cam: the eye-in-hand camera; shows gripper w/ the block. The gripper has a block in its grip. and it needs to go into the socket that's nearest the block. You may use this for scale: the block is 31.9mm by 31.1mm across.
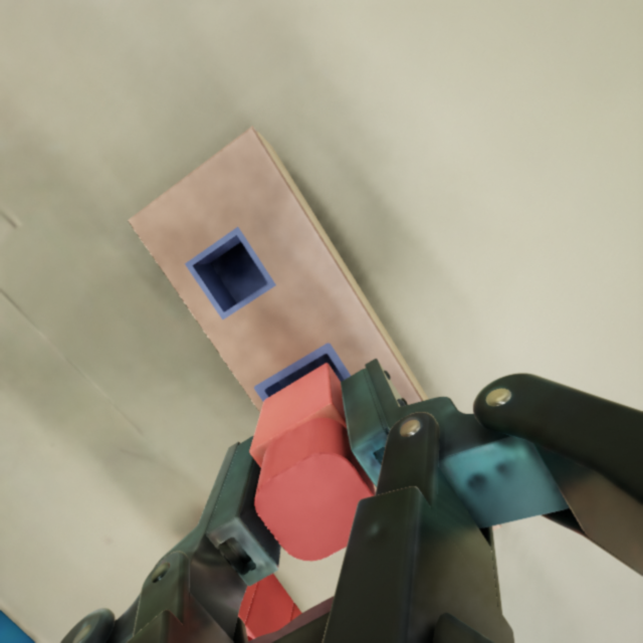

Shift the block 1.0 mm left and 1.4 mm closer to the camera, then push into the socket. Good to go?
Not yet. Tilt the block's tail end 7 degrees left, pivoting on its leading end. Then make that move, and slide it straight in.

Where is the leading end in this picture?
(315, 411)

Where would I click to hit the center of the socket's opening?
(315, 403)

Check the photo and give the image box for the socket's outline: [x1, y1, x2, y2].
[263, 352, 368, 450]

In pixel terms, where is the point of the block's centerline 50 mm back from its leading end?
(317, 489)

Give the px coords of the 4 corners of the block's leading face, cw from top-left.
(263, 400), (327, 361), (367, 422), (304, 459)

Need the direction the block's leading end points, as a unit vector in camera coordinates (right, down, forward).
[-0.02, -0.22, 0.98]

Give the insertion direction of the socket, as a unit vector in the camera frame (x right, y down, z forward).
[0.10, -0.20, 0.97]

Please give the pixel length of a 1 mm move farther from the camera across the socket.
2.2

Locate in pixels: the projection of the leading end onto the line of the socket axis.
(314, 408)
